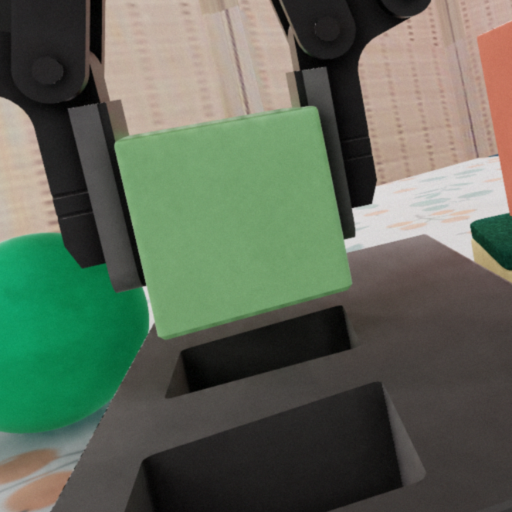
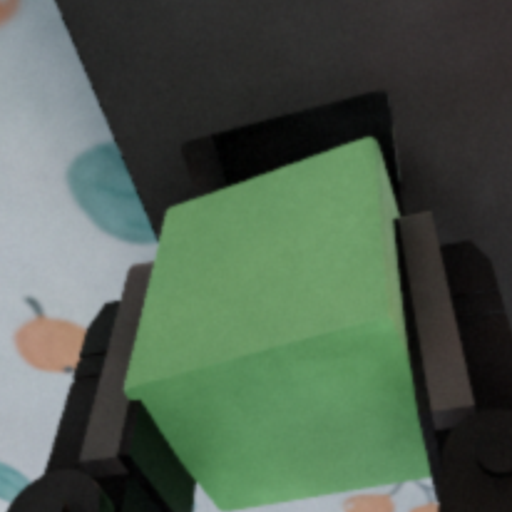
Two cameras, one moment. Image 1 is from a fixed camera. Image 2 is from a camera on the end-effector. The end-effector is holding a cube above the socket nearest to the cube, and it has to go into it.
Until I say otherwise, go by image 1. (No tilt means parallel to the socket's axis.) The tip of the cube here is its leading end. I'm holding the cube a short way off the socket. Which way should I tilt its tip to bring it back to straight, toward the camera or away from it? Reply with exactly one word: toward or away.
toward

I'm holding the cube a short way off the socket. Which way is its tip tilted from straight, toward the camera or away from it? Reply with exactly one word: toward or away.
away

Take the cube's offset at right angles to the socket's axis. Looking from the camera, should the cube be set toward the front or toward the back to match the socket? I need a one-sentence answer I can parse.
It should be set toward the back.

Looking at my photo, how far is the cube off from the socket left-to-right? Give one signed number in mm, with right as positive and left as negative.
-0.7 mm
